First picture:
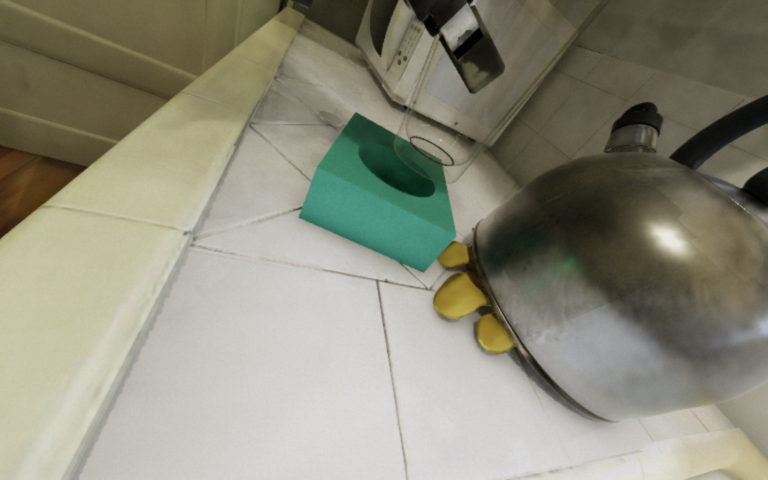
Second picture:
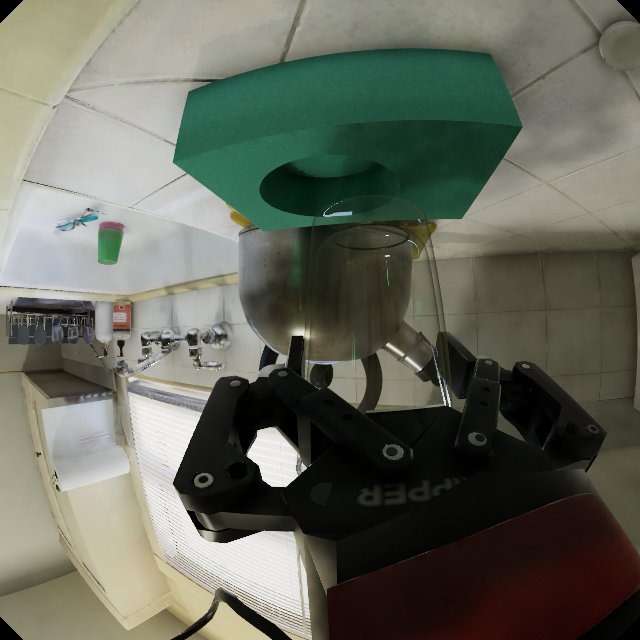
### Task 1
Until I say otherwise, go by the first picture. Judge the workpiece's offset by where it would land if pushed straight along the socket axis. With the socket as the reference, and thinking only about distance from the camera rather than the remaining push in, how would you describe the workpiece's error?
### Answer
Further from the camera than the target
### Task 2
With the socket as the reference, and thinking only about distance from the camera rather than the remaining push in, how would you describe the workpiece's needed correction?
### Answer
Closer to the camera
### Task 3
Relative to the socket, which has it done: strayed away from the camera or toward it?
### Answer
away
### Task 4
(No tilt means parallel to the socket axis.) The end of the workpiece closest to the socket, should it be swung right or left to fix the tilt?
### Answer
It should be swung left.
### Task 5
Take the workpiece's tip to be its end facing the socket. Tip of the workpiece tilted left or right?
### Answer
Right
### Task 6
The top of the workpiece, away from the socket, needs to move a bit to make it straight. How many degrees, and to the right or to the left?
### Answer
2° to the right
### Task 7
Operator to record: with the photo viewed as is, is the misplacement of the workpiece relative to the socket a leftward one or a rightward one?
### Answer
Rightward
